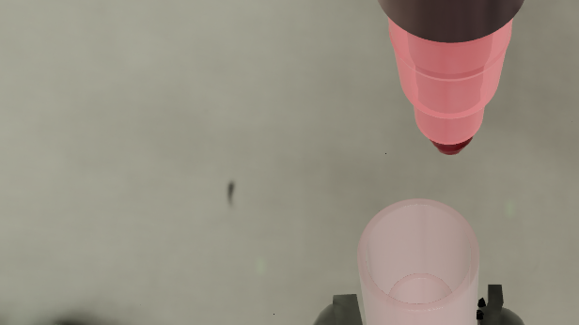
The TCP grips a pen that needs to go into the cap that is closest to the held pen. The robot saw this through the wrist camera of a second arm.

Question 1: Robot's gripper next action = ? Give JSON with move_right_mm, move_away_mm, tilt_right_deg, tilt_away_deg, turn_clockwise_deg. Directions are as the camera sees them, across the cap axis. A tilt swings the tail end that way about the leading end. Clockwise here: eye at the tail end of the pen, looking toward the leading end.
{"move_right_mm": -3.4, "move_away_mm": -4.8, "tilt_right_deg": 0, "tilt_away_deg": 0, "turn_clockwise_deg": 0}
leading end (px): (451,147)
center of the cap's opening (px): (418,253)
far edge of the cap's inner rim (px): (417,205)
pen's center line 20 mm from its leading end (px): (454,28)
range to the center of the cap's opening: 11.3 cm
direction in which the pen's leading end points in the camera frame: [0.02, 0.47, 0.88]
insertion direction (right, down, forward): [0.02, 0.48, 0.88]
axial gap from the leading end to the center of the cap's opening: 14.1 mm
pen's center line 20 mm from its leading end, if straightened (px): (453,26)
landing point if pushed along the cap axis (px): (450,209)
